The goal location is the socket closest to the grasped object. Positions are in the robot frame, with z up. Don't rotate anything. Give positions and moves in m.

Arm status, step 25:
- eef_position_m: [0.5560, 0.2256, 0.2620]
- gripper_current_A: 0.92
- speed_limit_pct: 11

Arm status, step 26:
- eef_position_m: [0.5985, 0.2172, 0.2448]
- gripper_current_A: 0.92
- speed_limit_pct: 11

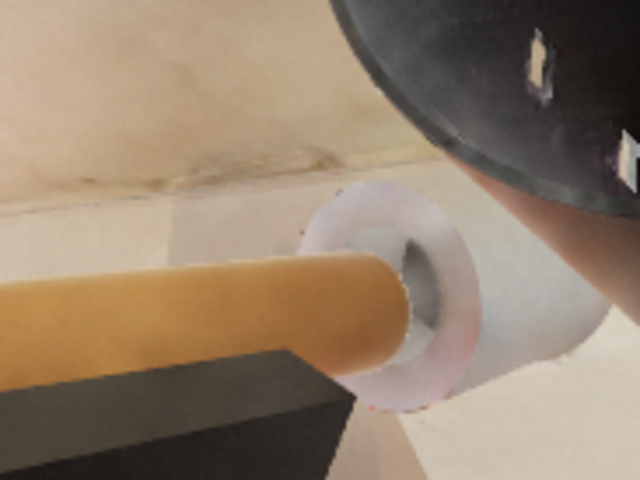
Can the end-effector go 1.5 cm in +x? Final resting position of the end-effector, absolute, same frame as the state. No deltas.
[0.6135, 0.2172, 0.2448]
